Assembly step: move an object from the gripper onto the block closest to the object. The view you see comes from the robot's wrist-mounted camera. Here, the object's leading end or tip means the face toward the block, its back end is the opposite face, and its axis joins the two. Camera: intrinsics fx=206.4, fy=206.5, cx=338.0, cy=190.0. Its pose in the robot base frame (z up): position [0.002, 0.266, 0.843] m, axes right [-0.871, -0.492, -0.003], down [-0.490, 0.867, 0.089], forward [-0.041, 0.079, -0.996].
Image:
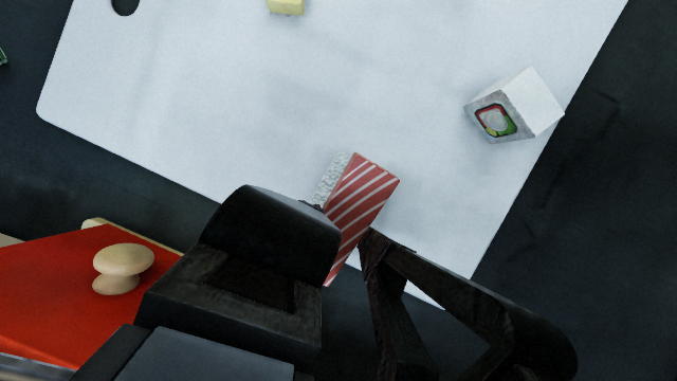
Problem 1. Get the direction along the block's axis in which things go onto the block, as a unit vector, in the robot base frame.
[0.00, 0.00, -1.00]
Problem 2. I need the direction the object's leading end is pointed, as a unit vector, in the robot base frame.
[0.16, -0.20, -0.97]
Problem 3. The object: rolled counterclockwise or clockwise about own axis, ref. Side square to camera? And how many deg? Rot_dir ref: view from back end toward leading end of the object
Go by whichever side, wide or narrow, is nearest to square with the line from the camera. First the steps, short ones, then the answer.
Across its leading end, its midline runs from (320, 210) to (358, 228)
Square to the camera, that would run from (317, 221) to (361, 217)
So it's rolled about 34° clockwise
Final answer: 34° clockwise
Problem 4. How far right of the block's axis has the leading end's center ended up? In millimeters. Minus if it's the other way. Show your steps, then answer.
Leading end at (339, 219), block at (335, 209)
Gap along the axis ≈ 21.8 mm
Pushed straight on, it lands at (339, 212)
Its miss has a component of 3.8 px right
Scale that way ≈ 1.48 px/mm
Offset = 3.8 / 1.48 = 2.6 mm
Final answer: 2.6
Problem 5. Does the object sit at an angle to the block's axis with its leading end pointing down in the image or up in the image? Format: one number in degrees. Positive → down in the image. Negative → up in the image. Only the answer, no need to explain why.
-15
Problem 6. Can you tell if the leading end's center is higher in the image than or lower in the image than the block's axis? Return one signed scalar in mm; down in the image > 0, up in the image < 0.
1.6
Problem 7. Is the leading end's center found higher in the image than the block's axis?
no
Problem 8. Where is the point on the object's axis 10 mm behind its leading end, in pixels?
(340, 228)
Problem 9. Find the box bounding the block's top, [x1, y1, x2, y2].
[286, 149, 386, 267]
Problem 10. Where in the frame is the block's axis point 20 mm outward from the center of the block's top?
(335, 216)
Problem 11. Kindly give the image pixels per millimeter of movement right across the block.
1.5
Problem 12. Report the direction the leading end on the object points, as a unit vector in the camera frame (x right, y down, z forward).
[-0.04, -0.34, 0.94]
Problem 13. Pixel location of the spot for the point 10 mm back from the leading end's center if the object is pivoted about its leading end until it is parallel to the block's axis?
(339, 224)
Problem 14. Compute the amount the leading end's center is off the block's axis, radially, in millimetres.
3.1
